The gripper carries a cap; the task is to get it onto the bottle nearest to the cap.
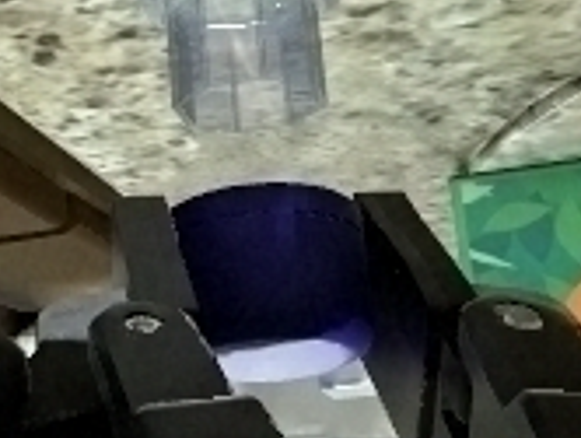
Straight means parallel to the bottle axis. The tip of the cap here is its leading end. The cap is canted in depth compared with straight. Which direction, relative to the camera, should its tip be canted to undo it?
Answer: Toward the camera

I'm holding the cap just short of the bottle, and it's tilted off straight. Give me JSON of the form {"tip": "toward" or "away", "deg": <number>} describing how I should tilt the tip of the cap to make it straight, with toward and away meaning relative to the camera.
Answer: {"tip": "toward", "deg": 6}
